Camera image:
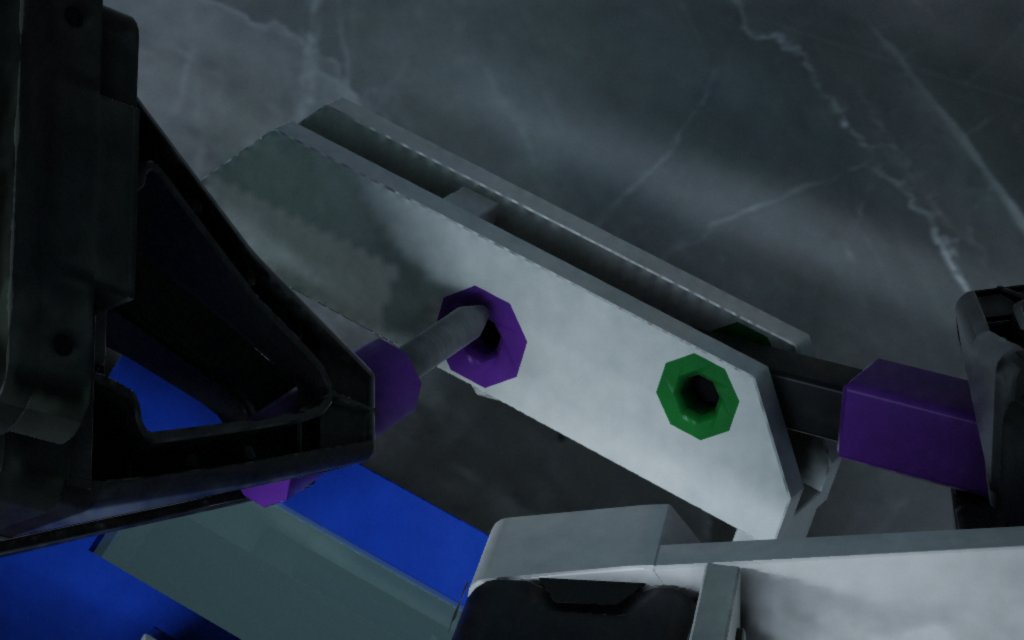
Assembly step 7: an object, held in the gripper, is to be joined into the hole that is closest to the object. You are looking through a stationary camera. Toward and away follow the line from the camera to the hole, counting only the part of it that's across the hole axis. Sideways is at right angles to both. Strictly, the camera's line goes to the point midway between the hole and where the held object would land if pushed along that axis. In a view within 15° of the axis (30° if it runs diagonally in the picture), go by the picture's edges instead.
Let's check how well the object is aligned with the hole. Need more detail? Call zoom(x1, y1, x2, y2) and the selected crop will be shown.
zoom(390, 190, 590, 390)
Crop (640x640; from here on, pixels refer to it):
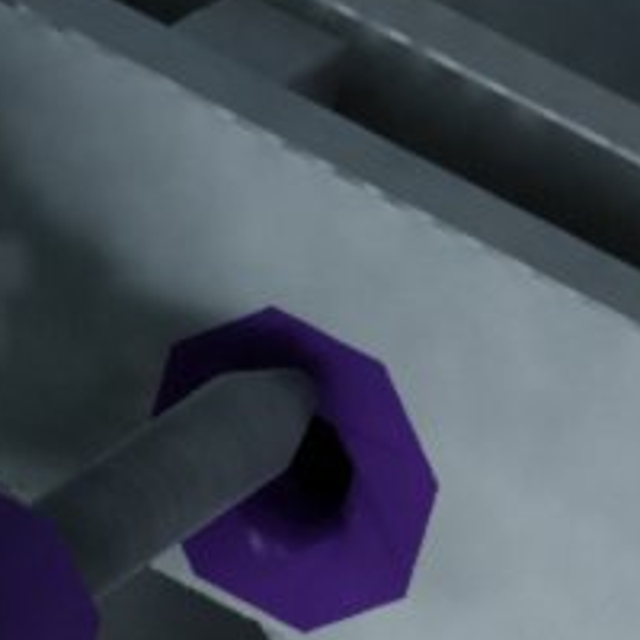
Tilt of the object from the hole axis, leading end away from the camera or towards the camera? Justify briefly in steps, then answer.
If it were straight, the object would be seen about 36° from end-on
It's seen about 42° from end-on
Its rear end leans 42 - 36 = 6° away from the camera, so its leading end points towards the camera
So: towards
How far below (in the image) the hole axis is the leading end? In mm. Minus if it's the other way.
-3.3
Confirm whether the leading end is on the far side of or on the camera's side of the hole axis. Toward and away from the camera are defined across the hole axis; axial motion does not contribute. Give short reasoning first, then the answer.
Leading end at (301, 389), hole at (288, 470)
Gap along the axis ≈ 1.1 mm
Pushed straight in, it lands at (312, 382)
Its miss has a component of 66.5 px towards the camera
Scale that way ≈ 15.3 px/mm
Offset = 66.5 / 15.3 = 4.3 mm
So: camera's side
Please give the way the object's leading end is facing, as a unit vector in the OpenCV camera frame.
[0.55, -0.38, 0.75]
